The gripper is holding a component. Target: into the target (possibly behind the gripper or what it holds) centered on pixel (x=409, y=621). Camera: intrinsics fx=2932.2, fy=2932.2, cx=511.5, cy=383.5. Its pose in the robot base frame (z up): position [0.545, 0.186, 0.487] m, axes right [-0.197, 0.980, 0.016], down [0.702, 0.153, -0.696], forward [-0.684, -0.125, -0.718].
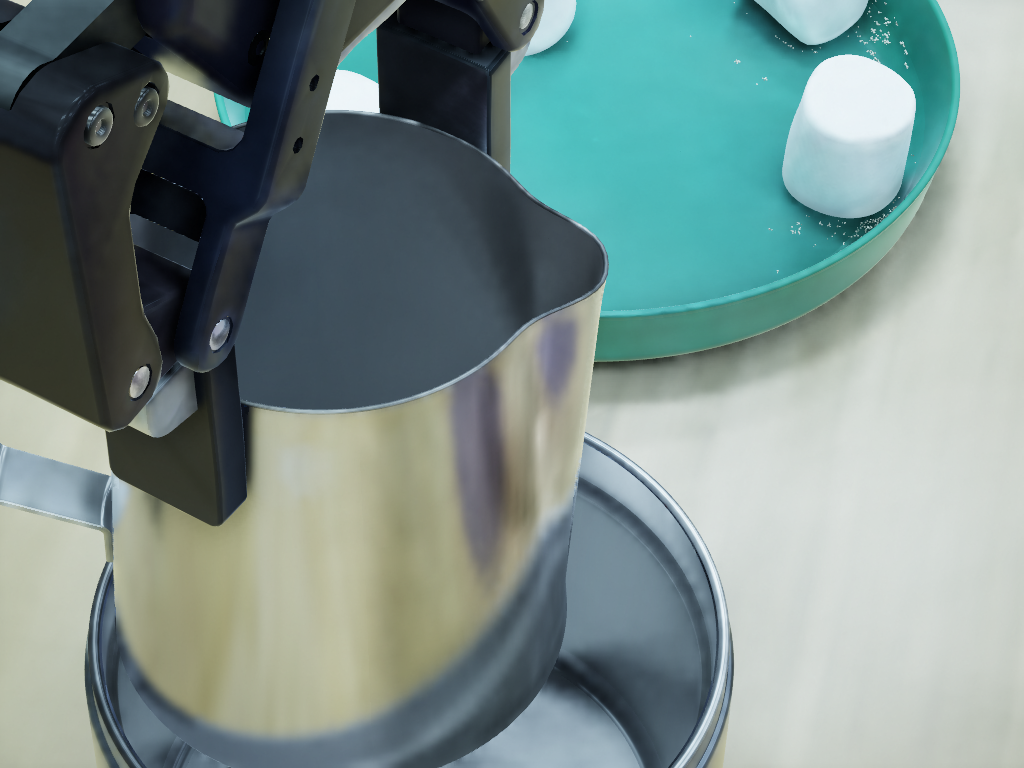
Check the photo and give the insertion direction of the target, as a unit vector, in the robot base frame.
[0.00, 0.00, -1.00]

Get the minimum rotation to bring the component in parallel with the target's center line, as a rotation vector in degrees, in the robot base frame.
[0, 0, 0]

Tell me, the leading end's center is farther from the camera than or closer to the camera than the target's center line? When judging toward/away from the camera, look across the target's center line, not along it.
farther

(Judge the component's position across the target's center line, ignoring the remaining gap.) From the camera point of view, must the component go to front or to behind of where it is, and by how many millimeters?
To front, 2.5 mm

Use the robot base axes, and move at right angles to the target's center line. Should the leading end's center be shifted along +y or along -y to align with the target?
+y

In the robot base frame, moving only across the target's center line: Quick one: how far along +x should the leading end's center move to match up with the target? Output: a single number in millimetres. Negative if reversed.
-0.5

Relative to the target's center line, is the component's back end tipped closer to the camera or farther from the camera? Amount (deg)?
0°

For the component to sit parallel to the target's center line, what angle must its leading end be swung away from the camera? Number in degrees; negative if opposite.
0

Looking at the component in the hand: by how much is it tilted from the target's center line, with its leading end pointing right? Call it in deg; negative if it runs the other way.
0
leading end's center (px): [341, 606]
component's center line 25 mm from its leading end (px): [337, 512]
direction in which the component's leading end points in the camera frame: [-0.02, 0.70, 0.72]
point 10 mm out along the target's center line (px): [409, 584]
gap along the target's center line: 1.6 mm
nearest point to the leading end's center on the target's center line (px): [409, 615]
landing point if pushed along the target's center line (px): [341, 612]
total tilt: 0°
